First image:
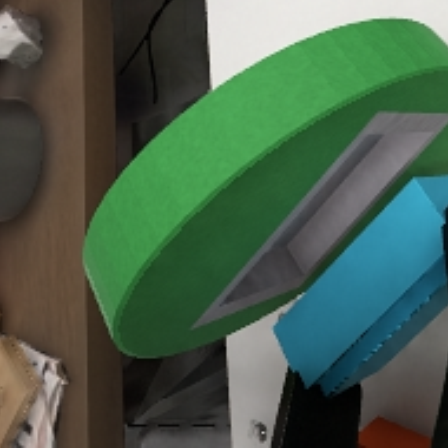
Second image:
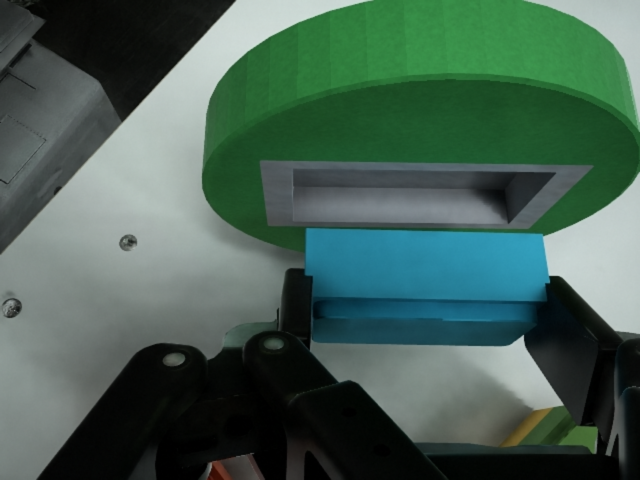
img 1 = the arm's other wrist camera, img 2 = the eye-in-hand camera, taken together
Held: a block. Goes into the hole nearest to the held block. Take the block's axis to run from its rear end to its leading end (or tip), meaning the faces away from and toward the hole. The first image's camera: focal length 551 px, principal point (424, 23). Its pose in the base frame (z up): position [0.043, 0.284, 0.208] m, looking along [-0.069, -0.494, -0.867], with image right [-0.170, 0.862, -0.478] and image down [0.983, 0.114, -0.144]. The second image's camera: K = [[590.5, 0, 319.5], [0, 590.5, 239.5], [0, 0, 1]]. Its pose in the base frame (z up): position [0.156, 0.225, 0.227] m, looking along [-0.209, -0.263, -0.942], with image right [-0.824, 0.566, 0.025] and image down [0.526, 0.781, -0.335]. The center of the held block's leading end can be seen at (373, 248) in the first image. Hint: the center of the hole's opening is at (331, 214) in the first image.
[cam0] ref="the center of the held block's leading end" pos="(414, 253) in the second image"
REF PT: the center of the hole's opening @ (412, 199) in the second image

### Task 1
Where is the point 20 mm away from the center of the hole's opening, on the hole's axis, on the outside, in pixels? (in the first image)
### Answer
(370, 271)
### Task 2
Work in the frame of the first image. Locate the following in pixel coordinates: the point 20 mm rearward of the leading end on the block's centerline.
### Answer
(411, 309)
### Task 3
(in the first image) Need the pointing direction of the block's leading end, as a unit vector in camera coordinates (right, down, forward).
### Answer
[-0.57, -0.65, 0.51]
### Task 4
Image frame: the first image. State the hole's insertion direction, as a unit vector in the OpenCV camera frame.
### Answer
[-0.62, -0.65, 0.45]
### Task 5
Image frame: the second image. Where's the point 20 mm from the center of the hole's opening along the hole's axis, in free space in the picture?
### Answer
(416, 265)
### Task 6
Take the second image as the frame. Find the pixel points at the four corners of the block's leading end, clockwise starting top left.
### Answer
(305, 227), (543, 233), (505, 275), (304, 270)
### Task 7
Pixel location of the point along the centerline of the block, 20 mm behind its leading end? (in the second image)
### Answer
(418, 319)
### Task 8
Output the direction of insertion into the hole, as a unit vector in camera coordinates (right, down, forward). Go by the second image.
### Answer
[0.00, -0.94, 0.34]
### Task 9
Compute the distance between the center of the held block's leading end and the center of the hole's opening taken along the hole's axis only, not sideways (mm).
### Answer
14.3 mm
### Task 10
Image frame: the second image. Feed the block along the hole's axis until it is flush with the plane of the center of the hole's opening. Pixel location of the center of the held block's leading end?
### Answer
(411, 208)
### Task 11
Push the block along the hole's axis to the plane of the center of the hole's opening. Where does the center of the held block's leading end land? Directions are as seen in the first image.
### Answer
(346, 209)
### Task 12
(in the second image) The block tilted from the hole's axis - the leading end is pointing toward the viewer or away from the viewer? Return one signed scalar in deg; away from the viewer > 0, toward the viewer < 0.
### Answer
4.4
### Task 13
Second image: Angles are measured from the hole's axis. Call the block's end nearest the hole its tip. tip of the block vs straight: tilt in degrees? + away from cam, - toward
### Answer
+4.4°
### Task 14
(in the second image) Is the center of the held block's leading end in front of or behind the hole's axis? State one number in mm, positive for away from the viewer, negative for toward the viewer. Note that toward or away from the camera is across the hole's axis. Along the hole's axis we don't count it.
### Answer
6.6
